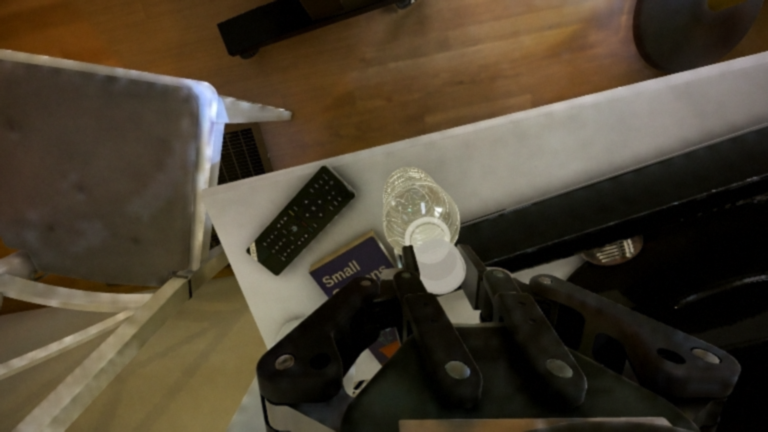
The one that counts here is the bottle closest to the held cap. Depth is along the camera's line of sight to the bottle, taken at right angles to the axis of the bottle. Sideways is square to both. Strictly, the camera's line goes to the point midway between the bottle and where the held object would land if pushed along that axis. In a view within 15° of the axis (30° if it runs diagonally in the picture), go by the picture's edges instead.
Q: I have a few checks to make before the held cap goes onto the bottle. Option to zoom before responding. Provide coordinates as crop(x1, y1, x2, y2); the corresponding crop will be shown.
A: crop(390, 190, 490, 290)
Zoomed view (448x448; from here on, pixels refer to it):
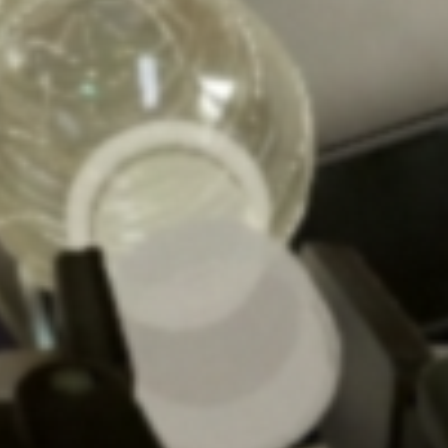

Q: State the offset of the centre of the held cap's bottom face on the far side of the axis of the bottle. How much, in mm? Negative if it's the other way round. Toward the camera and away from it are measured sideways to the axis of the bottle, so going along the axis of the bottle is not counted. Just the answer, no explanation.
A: 2.2

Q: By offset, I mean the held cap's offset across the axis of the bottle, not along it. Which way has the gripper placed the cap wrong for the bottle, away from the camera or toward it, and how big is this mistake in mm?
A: Away from the camera, 2.2 mm.

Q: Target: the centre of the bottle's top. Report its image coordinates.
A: (182,255)

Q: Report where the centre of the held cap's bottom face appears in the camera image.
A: (205,320)

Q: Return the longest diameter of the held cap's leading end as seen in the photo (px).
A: 221 px

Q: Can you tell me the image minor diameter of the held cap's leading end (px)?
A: 198 px

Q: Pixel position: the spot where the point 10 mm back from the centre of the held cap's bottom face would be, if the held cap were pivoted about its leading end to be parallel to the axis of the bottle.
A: (219,356)

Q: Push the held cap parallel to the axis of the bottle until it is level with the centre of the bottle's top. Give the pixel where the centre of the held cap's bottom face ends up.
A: (185,269)
